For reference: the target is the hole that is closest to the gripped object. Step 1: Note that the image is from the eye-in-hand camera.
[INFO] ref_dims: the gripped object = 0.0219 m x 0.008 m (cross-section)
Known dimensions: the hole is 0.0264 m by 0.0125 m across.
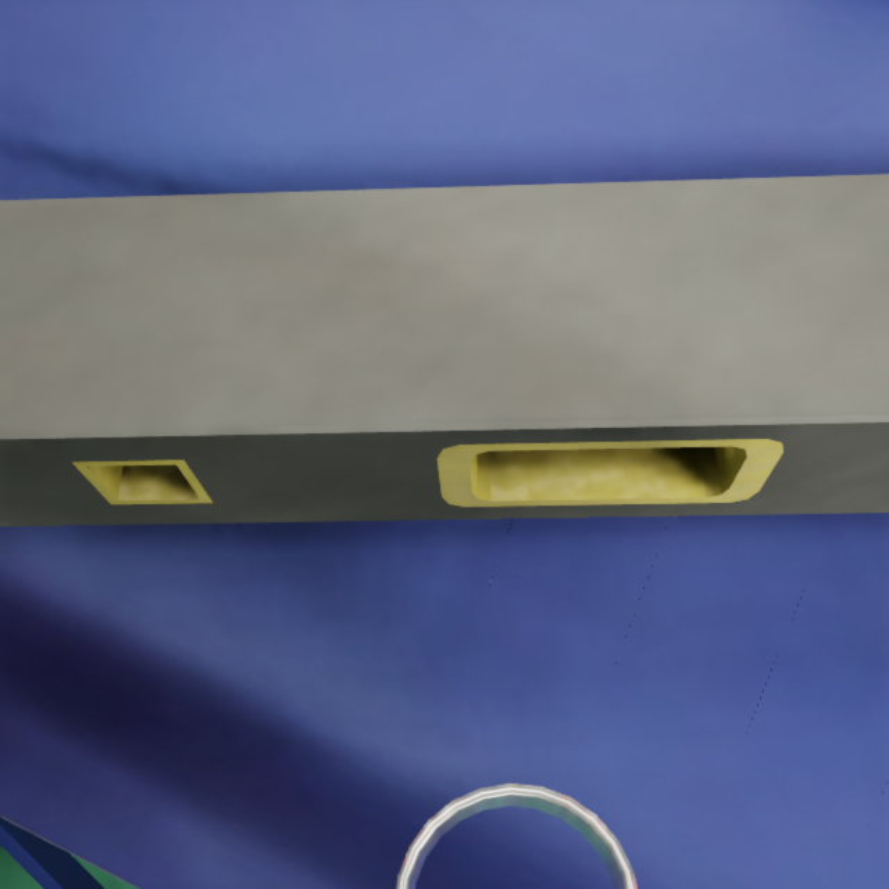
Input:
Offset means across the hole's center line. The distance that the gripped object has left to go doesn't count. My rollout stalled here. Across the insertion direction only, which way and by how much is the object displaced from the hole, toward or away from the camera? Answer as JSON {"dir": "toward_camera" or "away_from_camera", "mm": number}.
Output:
{"dir": "toward_camera", "mm": 3.7}
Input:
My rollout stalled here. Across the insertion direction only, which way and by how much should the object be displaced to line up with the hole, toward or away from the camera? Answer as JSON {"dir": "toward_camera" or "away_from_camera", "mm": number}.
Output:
{"dir": "away_from_camera", "mm": 3.7}
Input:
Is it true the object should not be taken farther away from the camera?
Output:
No
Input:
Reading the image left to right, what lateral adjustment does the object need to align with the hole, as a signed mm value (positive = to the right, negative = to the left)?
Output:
+10.0 mm
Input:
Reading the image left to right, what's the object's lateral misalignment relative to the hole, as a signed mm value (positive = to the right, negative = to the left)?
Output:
-10.0 mm
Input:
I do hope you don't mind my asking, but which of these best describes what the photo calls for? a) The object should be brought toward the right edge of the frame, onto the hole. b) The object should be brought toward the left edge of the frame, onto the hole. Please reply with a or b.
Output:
a
